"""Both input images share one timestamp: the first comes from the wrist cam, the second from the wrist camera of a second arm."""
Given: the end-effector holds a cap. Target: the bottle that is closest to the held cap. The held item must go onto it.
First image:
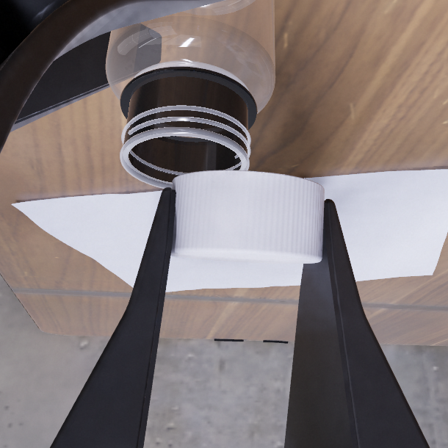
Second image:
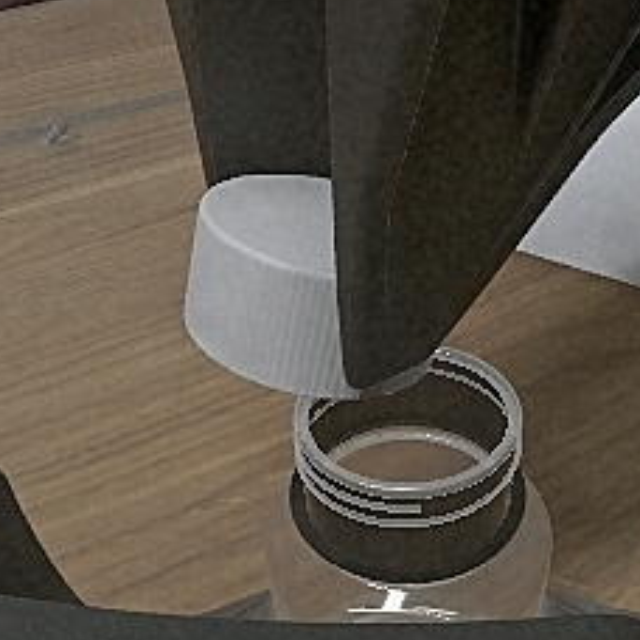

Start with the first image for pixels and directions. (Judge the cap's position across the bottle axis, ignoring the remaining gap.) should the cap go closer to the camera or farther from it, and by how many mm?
farther from the camera, 6.0 mm
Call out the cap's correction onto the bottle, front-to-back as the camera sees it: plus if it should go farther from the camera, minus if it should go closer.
+6.0 mm
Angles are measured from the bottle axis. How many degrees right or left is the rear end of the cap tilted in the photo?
2° left.
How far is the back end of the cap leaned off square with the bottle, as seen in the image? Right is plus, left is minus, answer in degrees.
-2°
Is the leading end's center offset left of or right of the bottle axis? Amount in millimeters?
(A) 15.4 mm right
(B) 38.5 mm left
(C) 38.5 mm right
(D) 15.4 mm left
A
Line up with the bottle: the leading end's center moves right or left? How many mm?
15.4 mm left
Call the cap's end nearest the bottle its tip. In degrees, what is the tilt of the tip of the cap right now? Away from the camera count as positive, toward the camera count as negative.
-16°
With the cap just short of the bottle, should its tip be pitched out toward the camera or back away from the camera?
Back away from the camera
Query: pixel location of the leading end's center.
(246, 183)
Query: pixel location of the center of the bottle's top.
(185, 166)
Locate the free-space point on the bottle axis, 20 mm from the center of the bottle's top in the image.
(179, 239)
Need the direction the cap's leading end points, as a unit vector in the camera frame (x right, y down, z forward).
[0.05, -0.97, 0.23]
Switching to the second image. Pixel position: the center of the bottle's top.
(407, 408)
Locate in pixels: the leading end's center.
(307, 335)
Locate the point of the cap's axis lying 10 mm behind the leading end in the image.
(319, 275)
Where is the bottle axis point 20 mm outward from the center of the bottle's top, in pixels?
(406, 293)
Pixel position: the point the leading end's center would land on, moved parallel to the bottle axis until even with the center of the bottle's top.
(311, 373)
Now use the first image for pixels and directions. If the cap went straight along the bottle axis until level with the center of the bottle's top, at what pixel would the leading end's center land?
(246, 158)
